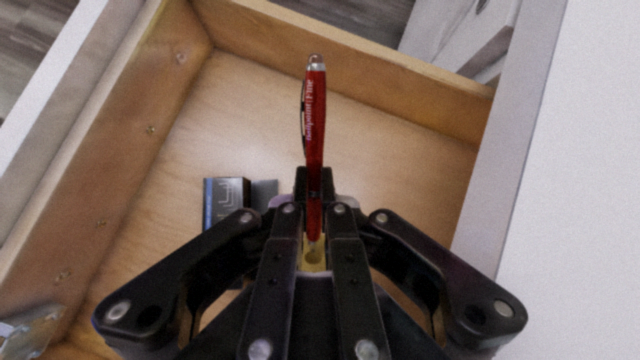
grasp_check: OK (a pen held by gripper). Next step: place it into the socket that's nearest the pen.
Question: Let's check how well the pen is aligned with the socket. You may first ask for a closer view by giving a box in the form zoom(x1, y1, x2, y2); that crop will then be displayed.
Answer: zoom(280, 200, 380, 300)
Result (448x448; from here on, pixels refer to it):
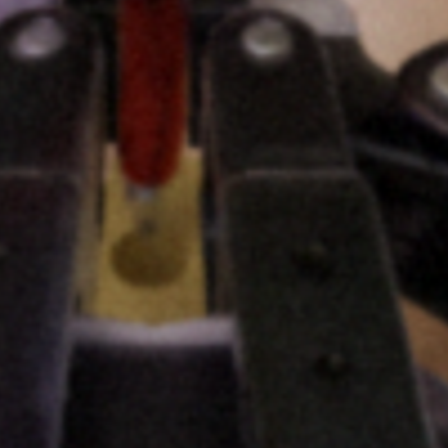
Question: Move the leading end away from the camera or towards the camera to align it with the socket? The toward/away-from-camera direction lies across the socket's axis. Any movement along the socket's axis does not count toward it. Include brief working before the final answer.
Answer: Leading end at (149, 236), socket at (149, 256)
Gap along the axis ≈ 1.2 mm
Pushed straight in, it lands at (148, 242)
Its miss has a component of 14.8 px away from the camera
Scale that way ≈ 4.39 px/mm
Offset = 14.8 / 4.39 = 3.4 mm
So: towards
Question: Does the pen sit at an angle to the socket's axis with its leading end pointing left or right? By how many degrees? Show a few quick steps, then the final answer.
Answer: Leading end at (149, 236)
30 mm back along its center line: (150, 92)
If it were straight, that would be at (153, 95)
The difference has a component of 2.5 px left
At about 6.31 px/mm, that's 2.5 / 6.31 = 0.4 mm
Its back end leans asin(0.4 / 30) = 1° that way, so its leading end points right
So: right, 1 deg
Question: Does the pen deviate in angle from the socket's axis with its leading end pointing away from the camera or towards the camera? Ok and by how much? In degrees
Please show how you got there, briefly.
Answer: Leading end at (149, 236)
30 mm back along its center line: (150, 92)
If it were straight, that would be at (153, 95)
The difference has a component of 2.4 px away from the camera
At about 3.87 px/mm, that's 2.4 / 3.87 = 0.6 mm
Its back end leans asin(0.6 / 30) = 1° that way, so its leading end points towards the camera
So: towards, 1 deg
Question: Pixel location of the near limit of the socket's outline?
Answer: (149, 288)
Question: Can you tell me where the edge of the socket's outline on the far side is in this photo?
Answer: (150, 227)
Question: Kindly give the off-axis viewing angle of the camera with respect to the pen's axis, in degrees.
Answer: 47 deg
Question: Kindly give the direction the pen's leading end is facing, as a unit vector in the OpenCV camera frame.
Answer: [-0.02, 0.90, 0.43]
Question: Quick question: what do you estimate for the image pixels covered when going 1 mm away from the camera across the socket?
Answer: 4.5
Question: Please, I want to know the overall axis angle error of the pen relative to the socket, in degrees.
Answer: 1 deg
